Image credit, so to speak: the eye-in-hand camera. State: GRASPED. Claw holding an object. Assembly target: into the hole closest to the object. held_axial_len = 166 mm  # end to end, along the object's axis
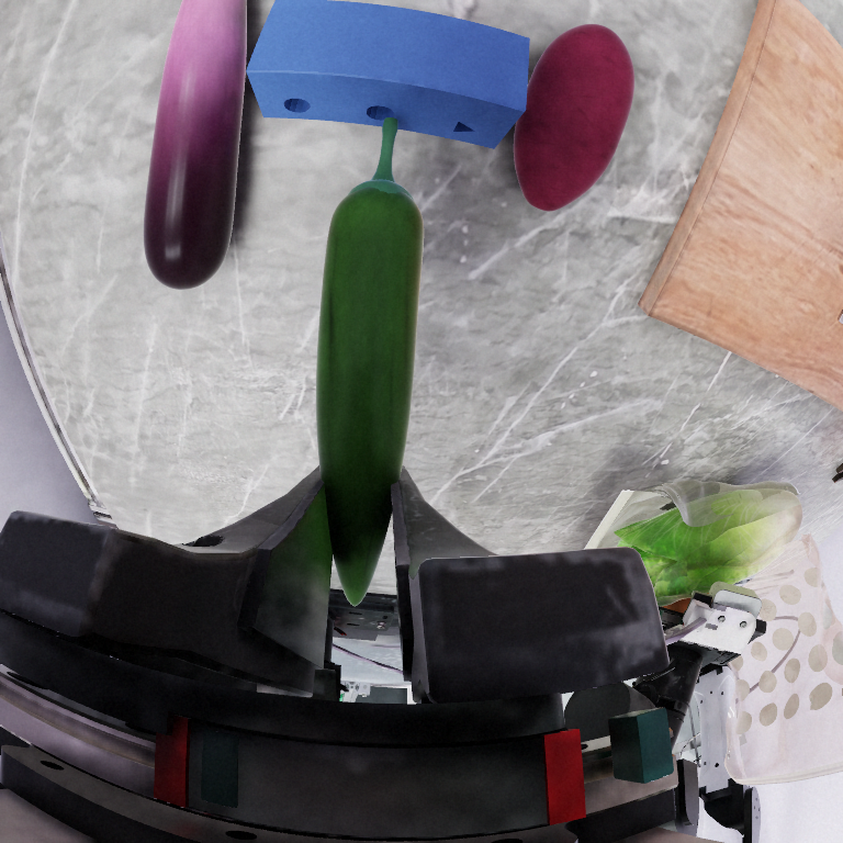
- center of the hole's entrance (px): (379, 113)
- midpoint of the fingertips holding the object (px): (363, 460)
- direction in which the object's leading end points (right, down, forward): [0.08, -0.98, -0.18]
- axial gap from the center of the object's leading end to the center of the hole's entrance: 2.0 mm
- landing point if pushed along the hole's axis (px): (392, 115)
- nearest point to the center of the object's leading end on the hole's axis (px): (378, 118)
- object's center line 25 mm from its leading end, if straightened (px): (378, 189)
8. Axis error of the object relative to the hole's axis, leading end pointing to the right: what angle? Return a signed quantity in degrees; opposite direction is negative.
-3
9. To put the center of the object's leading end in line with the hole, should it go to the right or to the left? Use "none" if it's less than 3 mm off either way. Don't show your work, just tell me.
left
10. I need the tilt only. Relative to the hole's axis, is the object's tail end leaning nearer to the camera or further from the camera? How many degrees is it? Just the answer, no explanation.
0°
